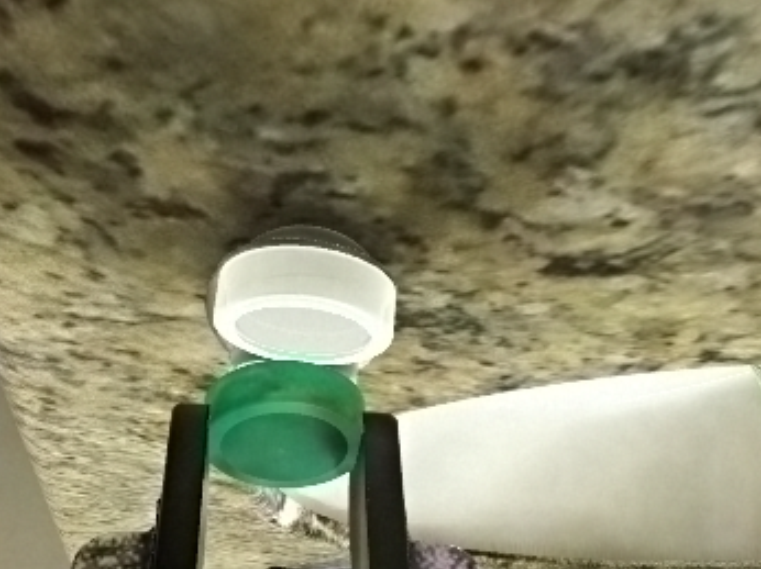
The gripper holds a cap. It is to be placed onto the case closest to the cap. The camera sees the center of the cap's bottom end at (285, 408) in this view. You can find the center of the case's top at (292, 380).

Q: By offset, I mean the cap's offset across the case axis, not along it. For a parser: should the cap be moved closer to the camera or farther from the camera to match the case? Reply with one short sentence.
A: It should be moved farther from the camera.

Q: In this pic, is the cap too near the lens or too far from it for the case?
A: Too near

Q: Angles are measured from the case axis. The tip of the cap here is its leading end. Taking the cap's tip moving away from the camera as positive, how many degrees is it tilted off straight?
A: 18°

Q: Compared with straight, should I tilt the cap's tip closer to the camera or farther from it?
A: Closer to the camera.
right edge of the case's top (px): (356, 388)
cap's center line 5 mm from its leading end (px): (284, 430)
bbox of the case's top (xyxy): [227, 357, 355, 401]
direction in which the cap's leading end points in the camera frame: [-0.02, -0.81, 0.59]
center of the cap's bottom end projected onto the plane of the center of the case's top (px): (290, 360)
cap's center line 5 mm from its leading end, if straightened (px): (282, 433)
